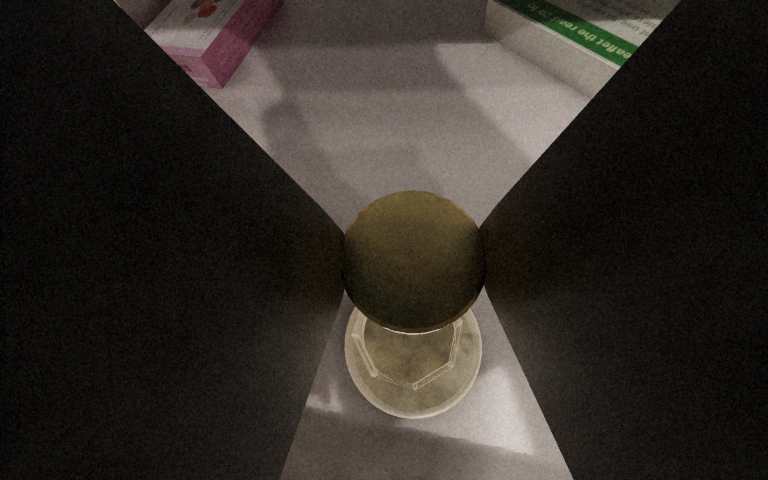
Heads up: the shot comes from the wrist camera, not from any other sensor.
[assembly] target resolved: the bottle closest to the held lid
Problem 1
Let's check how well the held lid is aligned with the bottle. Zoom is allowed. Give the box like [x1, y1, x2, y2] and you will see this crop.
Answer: [210, 120, 570, 480]
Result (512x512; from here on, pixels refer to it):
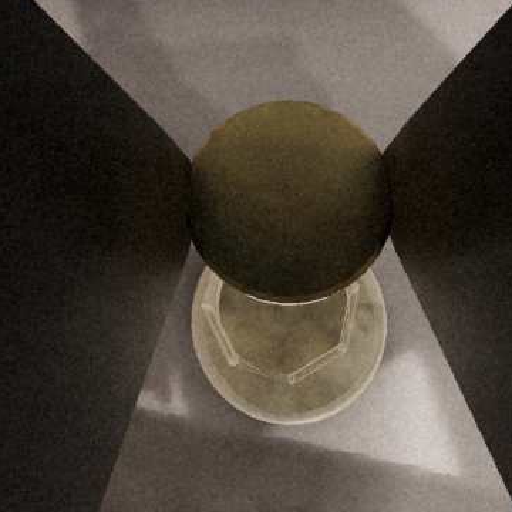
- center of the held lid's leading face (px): (286, 206)
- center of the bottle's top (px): (279, 295)
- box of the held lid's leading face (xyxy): [193, 120, 383, 305]
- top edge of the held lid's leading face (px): (283, 120)
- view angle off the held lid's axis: 14.0 degrees
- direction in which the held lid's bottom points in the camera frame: [0.08, 0.32, 0.94]
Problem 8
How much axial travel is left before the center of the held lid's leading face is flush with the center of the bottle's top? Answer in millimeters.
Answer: Unclear from nearly end-on: about 0 to 11 mm. A side view would help.
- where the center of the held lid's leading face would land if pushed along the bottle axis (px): (289, 220)
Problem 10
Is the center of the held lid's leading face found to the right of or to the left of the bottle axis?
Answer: right
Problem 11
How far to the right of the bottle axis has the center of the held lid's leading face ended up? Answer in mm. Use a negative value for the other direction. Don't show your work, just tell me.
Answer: 2.5
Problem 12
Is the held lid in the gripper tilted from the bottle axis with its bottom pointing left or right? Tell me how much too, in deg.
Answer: left, 2.8 degrees
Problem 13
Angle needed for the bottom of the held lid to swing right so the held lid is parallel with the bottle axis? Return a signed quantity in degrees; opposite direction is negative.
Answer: 2.8
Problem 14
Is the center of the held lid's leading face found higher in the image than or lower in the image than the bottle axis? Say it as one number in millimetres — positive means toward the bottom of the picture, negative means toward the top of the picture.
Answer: -15.5
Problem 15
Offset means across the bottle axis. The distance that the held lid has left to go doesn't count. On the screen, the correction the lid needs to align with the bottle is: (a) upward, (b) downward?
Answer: (b) downward
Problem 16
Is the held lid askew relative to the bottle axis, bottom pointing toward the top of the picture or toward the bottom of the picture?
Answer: up
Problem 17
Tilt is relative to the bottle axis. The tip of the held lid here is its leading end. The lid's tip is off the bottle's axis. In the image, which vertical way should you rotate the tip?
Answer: Down
